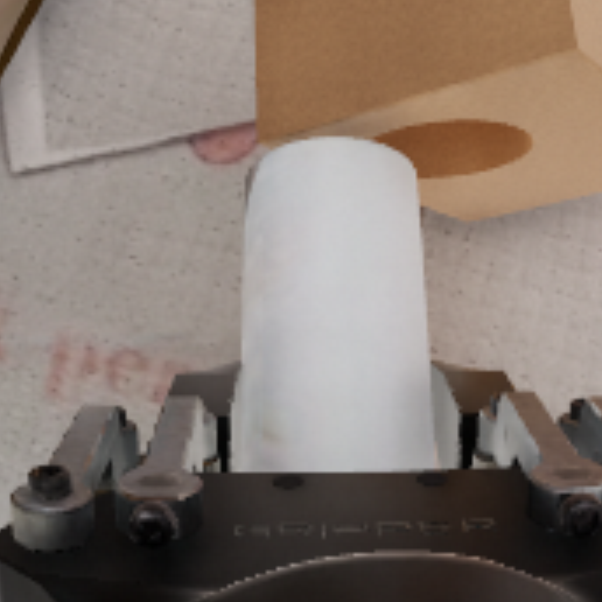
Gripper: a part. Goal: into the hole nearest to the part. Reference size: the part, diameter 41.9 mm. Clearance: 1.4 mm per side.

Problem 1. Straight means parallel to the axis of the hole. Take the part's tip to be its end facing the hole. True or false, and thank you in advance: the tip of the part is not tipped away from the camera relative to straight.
False
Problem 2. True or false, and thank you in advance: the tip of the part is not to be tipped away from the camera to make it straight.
True
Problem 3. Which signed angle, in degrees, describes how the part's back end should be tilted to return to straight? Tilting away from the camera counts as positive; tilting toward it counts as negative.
+12°
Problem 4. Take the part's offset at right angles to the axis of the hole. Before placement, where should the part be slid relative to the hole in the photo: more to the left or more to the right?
It should be slid more to the right.
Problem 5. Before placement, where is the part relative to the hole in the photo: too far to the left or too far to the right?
It's too far to the left.
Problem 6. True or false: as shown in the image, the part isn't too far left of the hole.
False
